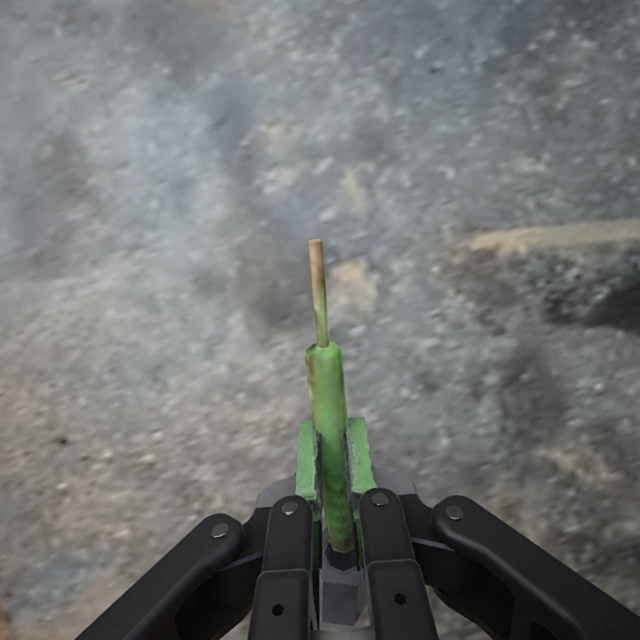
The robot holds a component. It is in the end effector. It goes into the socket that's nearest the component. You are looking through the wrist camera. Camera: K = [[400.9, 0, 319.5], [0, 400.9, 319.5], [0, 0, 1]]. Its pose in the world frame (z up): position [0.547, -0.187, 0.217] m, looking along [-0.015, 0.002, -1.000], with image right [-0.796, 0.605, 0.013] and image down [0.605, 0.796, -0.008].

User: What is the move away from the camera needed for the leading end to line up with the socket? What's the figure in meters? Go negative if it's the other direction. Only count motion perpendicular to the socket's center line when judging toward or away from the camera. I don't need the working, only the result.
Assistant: -0.0032
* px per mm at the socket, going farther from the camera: 2.4
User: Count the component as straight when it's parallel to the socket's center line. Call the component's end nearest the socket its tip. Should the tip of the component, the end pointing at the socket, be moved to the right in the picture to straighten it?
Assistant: No
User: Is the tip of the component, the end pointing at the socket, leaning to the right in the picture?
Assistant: Yes
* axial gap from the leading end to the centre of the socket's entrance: 0.0025 m
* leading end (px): (343, 541)
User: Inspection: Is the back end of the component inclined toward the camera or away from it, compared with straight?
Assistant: The back end is inclined 10.0° away from the camera.
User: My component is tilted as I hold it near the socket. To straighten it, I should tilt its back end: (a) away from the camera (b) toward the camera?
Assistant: b
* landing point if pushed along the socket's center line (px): (343, 545)
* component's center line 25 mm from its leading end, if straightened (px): (345, 507)
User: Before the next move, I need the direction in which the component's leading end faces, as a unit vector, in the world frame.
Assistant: [0.48, 0.80, -0.37]
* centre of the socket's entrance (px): (342, 552)
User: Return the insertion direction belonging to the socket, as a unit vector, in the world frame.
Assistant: [0.51, 0.67, -0.54]
